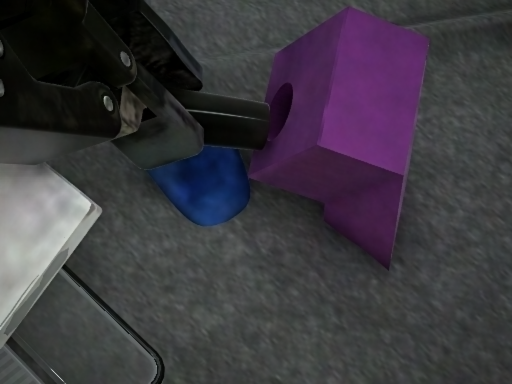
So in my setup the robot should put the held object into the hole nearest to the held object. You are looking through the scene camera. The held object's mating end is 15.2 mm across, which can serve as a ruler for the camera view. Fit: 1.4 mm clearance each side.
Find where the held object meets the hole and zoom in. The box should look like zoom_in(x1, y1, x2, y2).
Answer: zoom_in(180, 20, 360, 200)
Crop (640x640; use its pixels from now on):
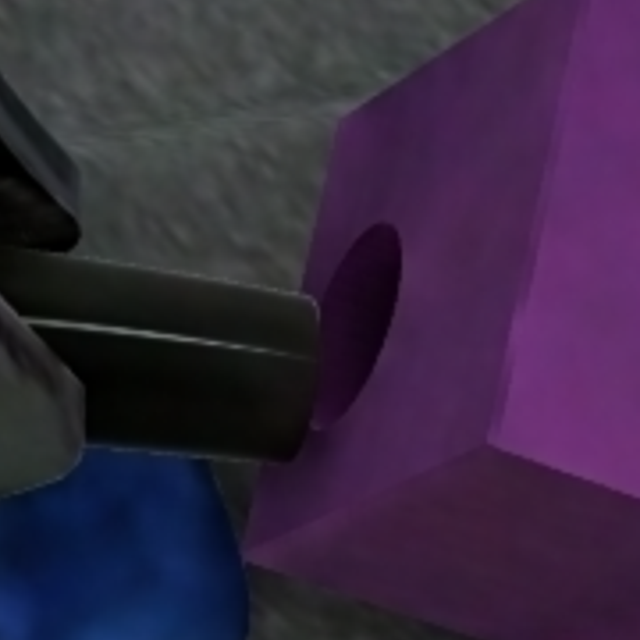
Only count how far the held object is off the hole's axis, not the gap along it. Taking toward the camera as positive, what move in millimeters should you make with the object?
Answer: 3.1 mm
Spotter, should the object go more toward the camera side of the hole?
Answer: Yes
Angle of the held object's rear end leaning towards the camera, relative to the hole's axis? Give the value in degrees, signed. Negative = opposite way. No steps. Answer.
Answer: -5.4
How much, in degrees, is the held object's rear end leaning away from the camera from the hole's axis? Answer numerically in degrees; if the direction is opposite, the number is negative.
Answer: 5.4
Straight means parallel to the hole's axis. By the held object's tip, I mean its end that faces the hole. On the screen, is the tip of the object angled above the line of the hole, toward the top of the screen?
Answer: Yes
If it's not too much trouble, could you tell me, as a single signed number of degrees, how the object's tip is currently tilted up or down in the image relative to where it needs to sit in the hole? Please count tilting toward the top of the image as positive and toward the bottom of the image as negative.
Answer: +11.4°
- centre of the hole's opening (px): [350, 325]
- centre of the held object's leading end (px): [299, 380]
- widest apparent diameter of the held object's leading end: 173 px
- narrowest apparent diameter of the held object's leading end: 40 px
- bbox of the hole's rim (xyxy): [301, 222, 401, 429]
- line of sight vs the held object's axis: 76.6°
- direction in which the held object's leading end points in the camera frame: [0.97, 0.12, 0.23]
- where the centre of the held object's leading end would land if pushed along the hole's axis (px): [315, 386]
